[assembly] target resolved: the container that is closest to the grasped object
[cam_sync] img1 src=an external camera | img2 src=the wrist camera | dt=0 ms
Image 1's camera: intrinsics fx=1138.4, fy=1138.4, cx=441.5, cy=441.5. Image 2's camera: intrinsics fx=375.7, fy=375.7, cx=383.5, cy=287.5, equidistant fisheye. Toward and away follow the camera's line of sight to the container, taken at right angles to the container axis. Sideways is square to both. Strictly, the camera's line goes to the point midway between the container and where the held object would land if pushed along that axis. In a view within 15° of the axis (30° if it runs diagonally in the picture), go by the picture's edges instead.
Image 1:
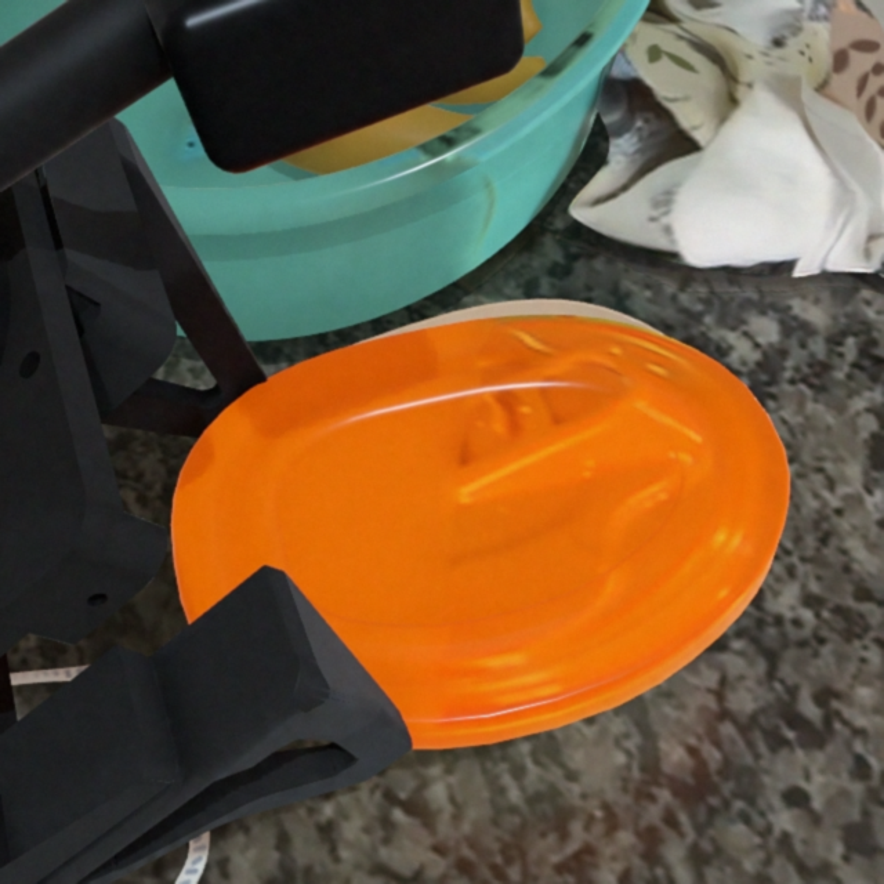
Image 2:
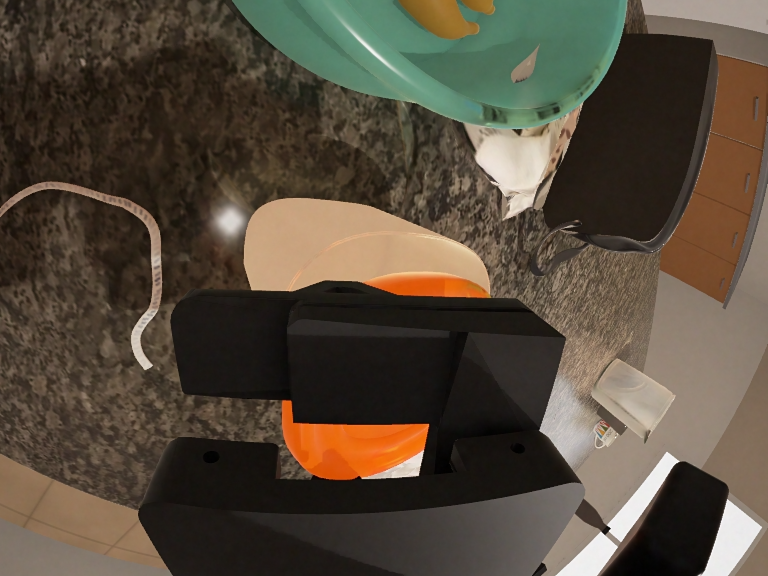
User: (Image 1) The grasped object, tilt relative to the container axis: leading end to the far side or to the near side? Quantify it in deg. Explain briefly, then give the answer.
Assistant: Leading end at (484,516)
10 mm back along its center line: (483,490)
If it were straight, that would be at (478,497)
The difference has a component of 6.0 px to the far side
At about 4.31 px/mm, that's 6.0 / 4.31 = 1.4 mm
Its rear end leans asin(1.4 / 10) = 8° that way, so its leading end points to the near side
=> 8° to the near side
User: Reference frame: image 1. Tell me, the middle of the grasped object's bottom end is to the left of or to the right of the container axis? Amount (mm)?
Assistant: 1.6 mm right
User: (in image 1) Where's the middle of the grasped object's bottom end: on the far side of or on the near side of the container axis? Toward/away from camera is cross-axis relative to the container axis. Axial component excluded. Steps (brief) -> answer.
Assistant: Image 1: leading end at (484,516), container at (462,470)
Image 2: leading end at (406,374), container at (399,324)
Let g be the gap along the axis, d the offset away from image 1's camera, and s the offset to the right in image 1
s ≈ 1.6 mm
In image 1 it looks -11.0 mm out along the axis: 0.46 g + 0.89 d - 0.01 s = -11.0
In image 2 it looks 18.6 mm out along the axis: 0.74 g - 0.38 d + 0.56 s = 18.6
Solving: g = 13.9 mm, d = -19.5 mm
=> near side
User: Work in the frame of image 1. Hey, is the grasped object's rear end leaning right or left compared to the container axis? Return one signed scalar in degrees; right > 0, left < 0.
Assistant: 9
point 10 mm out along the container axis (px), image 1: (456,451)
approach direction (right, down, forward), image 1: [0.16, 0.46, 0.87]
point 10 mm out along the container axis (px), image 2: (411,335)
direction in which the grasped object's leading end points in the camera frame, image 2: [-0.66, -0.30, 0.69]
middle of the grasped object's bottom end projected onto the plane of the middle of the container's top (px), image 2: (391,358)
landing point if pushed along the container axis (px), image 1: (492,541)
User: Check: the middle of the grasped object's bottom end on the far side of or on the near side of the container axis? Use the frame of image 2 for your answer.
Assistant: far side
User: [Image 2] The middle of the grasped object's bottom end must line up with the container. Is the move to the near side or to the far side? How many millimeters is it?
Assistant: 13.2 mm to the near side
